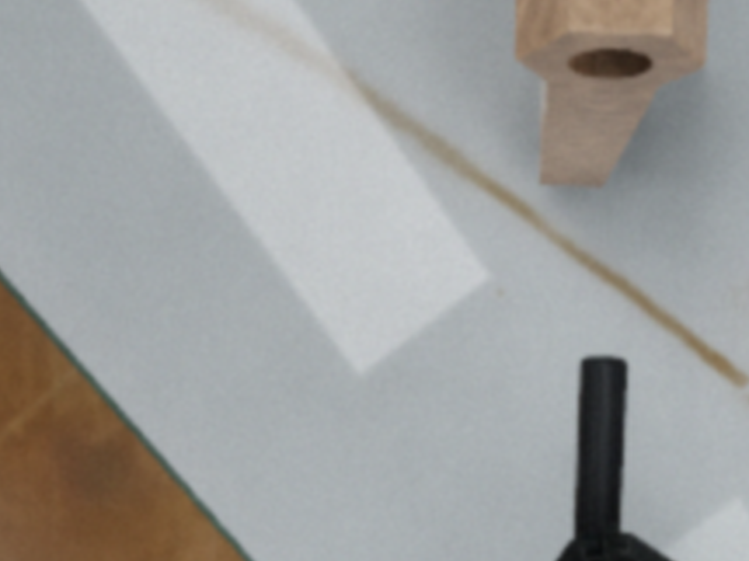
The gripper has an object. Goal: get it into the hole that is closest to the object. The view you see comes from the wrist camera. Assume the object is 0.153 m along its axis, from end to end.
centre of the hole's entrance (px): (610, 64)
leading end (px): (603, 357)
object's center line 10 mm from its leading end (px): (600, 442)
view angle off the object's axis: 87°
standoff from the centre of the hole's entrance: 31.8 mm
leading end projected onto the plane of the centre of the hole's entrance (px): (614, 71)
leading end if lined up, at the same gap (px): (599, 355)
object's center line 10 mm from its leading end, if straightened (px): (600, 442)
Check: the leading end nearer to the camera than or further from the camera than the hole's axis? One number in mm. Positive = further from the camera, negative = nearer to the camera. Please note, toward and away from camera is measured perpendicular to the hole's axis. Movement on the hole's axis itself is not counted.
2.4
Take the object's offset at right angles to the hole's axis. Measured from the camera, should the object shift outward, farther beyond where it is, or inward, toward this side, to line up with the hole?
Inward
